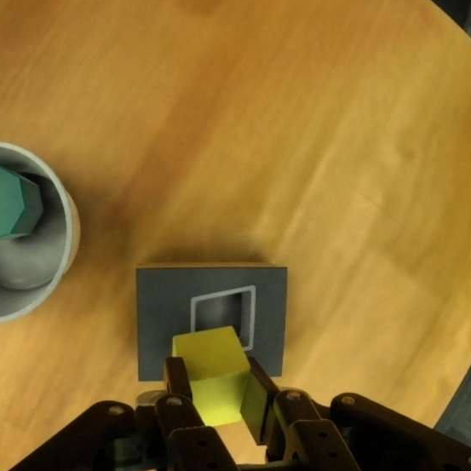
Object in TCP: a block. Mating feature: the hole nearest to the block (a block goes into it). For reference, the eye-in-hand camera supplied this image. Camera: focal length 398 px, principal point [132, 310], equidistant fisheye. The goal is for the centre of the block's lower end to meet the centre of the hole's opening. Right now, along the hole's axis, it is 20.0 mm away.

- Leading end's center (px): [200, 354]
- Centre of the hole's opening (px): [223, 324]
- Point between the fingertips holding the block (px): [208, 377]
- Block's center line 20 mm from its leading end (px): [207, 382]
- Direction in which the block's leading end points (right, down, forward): [0.00, -0.51, 0.86]
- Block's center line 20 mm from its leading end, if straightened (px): [207, 368]
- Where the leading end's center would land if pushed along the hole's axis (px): [195, 343]

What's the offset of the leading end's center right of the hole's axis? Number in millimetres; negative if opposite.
-14.0

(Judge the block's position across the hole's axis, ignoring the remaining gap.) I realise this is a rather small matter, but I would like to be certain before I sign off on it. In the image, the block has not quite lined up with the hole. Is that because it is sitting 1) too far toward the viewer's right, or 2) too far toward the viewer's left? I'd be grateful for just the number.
2

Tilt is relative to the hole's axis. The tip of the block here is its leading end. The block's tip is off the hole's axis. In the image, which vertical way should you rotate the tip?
Down

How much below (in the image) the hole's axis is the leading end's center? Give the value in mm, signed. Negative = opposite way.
10.3
